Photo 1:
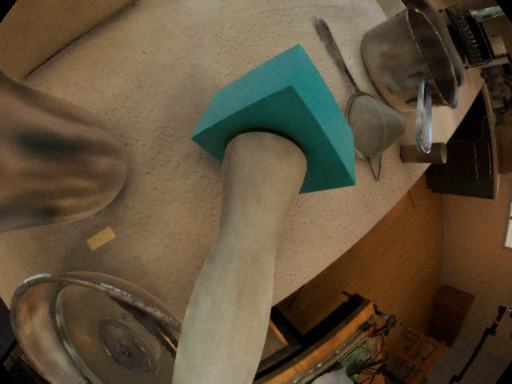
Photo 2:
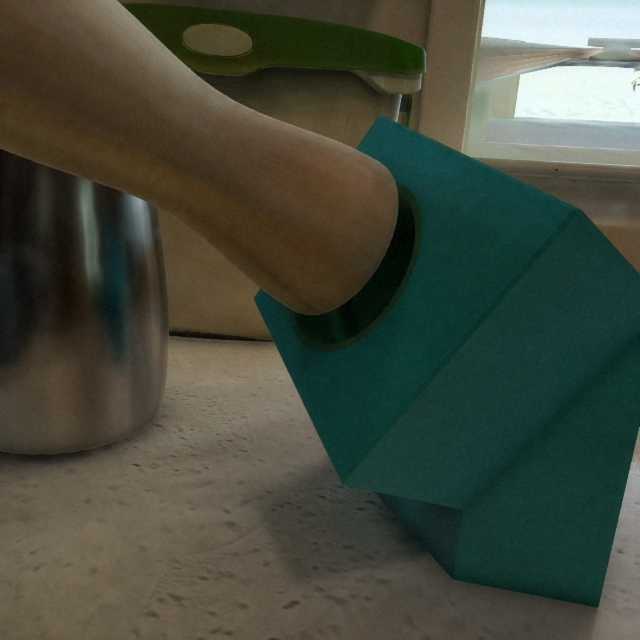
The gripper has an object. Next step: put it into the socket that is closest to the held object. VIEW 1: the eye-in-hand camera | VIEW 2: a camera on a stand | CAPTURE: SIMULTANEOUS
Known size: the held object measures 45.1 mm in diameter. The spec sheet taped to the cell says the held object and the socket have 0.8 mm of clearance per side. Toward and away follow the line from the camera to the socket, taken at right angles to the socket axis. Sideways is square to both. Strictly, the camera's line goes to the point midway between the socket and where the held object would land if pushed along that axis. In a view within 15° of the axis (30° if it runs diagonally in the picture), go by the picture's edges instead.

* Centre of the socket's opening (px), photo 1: [266, 155]
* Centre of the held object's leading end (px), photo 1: [266, 156]
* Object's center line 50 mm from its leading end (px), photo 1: [244, 245]
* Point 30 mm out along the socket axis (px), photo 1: [254, 201]
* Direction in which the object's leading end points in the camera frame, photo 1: [0.22, -0.87, 0.43]
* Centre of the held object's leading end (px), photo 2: [340, 241]
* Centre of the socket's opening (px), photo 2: [347, 263]
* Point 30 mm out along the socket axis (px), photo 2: [258, 212]
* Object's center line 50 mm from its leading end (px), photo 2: [172, 141]
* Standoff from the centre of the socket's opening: 4 mm
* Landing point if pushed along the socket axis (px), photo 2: [351, 248]
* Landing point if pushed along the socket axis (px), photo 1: [268, 151]
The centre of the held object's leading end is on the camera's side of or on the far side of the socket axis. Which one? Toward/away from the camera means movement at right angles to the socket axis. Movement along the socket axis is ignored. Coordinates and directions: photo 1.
Camera's side
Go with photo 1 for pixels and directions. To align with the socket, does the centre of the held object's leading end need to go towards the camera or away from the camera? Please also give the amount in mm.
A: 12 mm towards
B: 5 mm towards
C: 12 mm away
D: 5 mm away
D
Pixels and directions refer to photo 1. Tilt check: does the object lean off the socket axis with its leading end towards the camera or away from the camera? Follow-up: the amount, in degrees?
Towards, 0.7 deg
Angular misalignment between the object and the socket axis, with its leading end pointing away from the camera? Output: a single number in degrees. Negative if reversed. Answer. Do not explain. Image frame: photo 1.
-0.7
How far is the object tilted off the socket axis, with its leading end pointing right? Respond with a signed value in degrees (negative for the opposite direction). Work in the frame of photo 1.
0.0
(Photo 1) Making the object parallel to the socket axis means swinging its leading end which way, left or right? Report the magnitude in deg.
0.0 deg
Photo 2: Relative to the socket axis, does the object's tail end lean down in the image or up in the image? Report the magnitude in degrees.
Down, 0.6 deg
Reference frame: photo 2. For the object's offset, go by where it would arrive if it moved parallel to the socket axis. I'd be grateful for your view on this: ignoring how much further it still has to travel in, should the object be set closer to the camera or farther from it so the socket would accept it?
closer
